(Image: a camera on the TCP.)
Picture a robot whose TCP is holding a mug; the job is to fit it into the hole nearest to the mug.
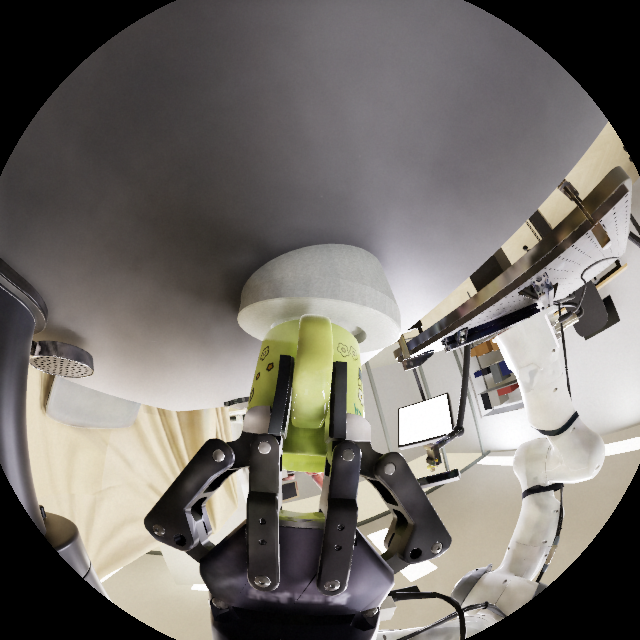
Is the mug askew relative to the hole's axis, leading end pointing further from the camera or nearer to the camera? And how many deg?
21° further
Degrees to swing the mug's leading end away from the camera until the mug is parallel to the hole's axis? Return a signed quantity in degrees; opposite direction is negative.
-21
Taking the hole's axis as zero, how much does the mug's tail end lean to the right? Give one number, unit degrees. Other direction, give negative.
1
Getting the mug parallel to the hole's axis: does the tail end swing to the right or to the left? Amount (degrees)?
1° left
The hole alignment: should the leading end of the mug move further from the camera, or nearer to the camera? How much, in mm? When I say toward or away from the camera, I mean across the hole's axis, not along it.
Unclear from this view: somewhere between 1 mm further and 14 mm further. I'd look again from closer, or from another side.
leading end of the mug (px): x=310, y=351
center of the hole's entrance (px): x=318, y=335
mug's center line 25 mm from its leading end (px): x=308, y=376
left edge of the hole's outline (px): x=271, y=330
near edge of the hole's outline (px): x=320, y=316
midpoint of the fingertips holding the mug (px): x=312, y=367
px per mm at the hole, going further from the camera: 0.3
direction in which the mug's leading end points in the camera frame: [0.04, -0.74, 0.68]
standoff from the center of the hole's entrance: 18 mm
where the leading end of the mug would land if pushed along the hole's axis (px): x=312, y=331
